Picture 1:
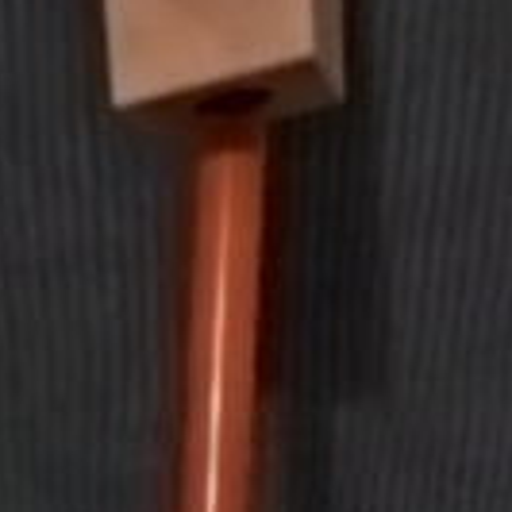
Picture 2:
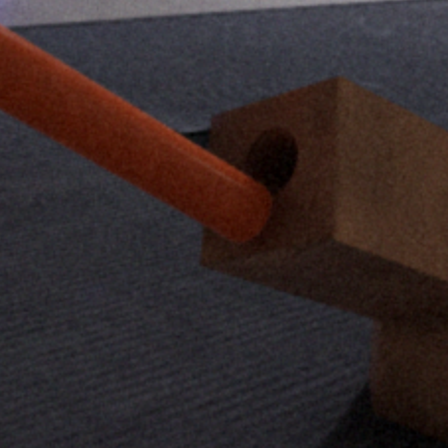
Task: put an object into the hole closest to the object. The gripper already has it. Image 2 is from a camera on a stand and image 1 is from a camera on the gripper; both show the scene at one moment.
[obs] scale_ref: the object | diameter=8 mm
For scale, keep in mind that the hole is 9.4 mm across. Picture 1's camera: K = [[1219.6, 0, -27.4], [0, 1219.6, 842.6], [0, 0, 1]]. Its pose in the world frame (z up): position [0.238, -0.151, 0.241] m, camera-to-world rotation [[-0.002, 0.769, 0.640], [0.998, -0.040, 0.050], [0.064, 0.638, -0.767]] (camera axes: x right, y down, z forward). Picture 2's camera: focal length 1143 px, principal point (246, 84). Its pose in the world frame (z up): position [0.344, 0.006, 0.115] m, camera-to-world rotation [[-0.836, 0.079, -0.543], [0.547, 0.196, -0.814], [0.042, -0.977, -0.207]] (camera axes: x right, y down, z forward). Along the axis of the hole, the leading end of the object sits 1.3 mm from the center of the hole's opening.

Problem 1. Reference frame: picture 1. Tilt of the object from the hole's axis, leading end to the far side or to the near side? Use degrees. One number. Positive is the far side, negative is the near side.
+10

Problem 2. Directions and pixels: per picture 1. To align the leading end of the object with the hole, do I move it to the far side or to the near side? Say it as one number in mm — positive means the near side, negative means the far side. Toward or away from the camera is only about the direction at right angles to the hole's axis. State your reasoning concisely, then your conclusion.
Picture 1: leading end at (232, 131), hole at (233, 102)
Picture 2: leading end at (249, 214), hole at (270, 161)
Let g be the gap along the axis, d the offset away from picture 1's camera, and s the offset to the right in picture 1
s ≈ -0.3 mm
In picture 1 it looks 3.1 mm out along the axis: 0.97 g + 0.25 d = 3.1
In picture 2 it looks 7.1 mm across the axis (down is positive): 0.97 d - 0.26 s = 7.1
Solving: g = 1.3 mm, d = 7.2 mm
Answer: +7.2

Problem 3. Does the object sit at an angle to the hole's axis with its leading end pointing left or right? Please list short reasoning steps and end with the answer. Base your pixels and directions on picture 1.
Leading end at (232, 131)
30 mm back along its center line: (220, 379)
If it were straight, that would be at (245, 384)
The difference has a component of 24.1 px left
At about 7.93 px/mm, that's 24.1 / 7.93 = 3.0 mm
Its rear end leans asin(3.0 / 30) = 6° that way, so its leading end points right
Answer: right

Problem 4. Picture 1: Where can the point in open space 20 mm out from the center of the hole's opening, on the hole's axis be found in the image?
(242, 282)

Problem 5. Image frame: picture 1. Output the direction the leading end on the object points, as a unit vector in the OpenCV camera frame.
[0.03, -0.99, -0.12]

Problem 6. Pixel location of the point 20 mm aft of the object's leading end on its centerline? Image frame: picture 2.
(129, 143)

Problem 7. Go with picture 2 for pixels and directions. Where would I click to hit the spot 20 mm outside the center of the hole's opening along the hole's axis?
(154, 114)

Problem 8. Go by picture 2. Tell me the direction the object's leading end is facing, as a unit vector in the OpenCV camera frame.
[0.71, 0.48, 0.52]

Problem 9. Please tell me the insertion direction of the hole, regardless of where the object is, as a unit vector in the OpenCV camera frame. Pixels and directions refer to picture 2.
[0.69, 0.32, 0.65]

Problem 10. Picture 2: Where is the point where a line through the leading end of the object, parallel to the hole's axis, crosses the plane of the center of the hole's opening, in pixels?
(257, 217)

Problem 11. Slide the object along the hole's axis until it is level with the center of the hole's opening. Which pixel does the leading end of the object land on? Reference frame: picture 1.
(231, 119)

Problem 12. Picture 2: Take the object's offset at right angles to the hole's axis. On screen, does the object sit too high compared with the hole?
No

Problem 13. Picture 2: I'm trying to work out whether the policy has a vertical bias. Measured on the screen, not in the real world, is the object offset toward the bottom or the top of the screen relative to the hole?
Bottom
